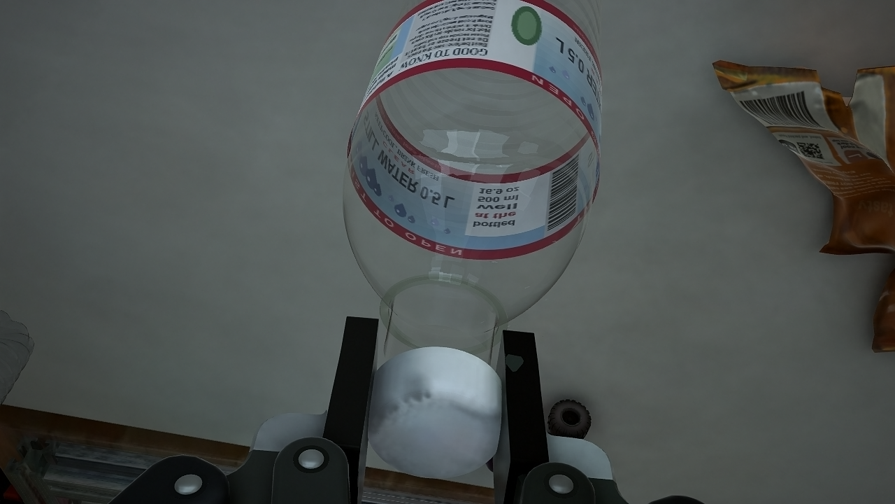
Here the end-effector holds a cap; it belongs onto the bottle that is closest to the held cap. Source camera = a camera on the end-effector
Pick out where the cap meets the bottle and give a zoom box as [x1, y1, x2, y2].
[340, 260, 570, 490]
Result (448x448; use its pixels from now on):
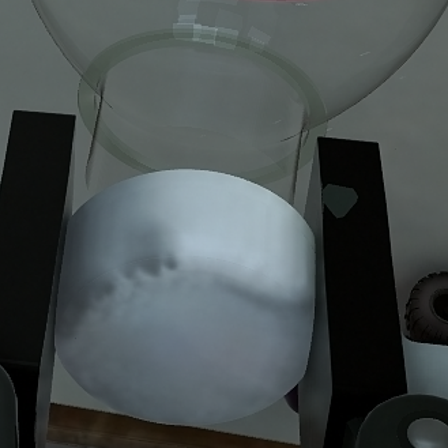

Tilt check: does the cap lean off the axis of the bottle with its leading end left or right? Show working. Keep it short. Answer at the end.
Leading end at (188, 262)
10 mm back along its center line: (185, 334)
If it were straight, that would be at (175, 344)
The difference has a component of 8.8 px right
At about 9.71 px/mm, that's 8.8 / 9.71 = 0.9 mm
Its back end leans asin(0.9 / 10) = 5° that way, so its leading end points left
So: Left

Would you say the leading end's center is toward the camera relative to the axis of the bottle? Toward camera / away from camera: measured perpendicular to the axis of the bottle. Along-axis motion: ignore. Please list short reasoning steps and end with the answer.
Leading end at (188, 262), bottle at (188, 190)
Gap along the axis ≈ 4.3 mm
Pushed straight on, it lands at (193, 229)
Its miss has a component of 37.5 px away from the camera
Scale that way ≈ 5.22 px/mm
Offset = 37.5 / 5.22 = 7.2 mm
So: No

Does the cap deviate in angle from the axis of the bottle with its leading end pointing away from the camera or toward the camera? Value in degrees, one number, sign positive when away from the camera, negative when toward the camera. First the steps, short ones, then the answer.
If it were straight, the cap would be seen about 58° from end-on
It's seen about 47° from end-on
Its back end leans 58 - 47 = 11° toward the camera, so its leading end points away from the camera
So: 11
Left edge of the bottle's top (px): (83, 173)
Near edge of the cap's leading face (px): (201, 166)
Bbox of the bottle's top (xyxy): [84, 125, 294, 249]
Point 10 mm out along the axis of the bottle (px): (175, 271)
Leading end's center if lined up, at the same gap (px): (183, 224)
